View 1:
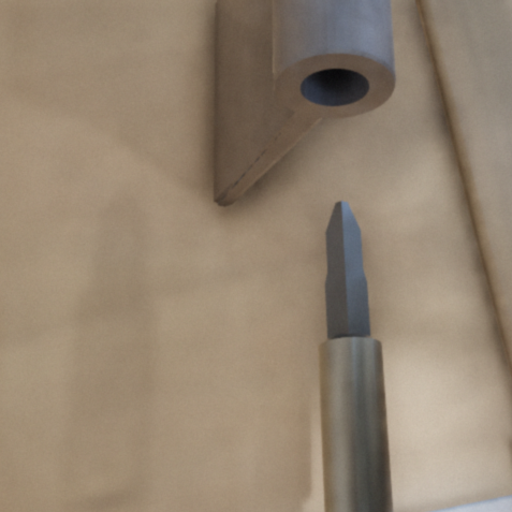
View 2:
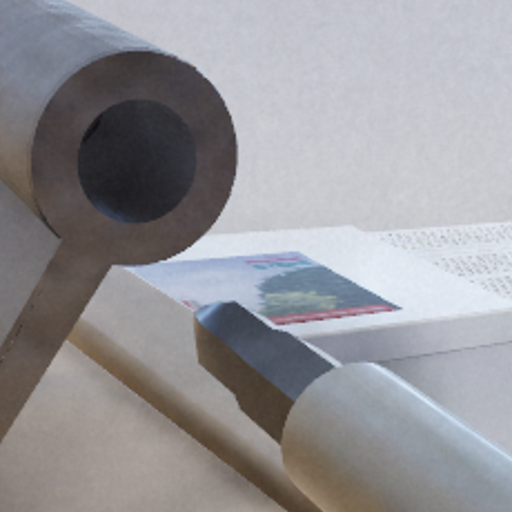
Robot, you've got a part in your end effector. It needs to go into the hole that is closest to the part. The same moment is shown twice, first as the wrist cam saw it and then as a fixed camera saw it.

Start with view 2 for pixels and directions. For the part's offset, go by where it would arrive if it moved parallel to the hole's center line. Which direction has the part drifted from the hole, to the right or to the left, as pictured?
It has drifted to the left.

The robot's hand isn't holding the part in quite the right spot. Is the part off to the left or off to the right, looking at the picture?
It's off to the left.

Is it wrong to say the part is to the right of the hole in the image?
Yes

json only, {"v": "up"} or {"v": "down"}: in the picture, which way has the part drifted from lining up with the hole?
{"v": "down"}

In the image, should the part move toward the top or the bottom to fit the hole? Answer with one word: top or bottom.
top

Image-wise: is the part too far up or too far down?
Too far down
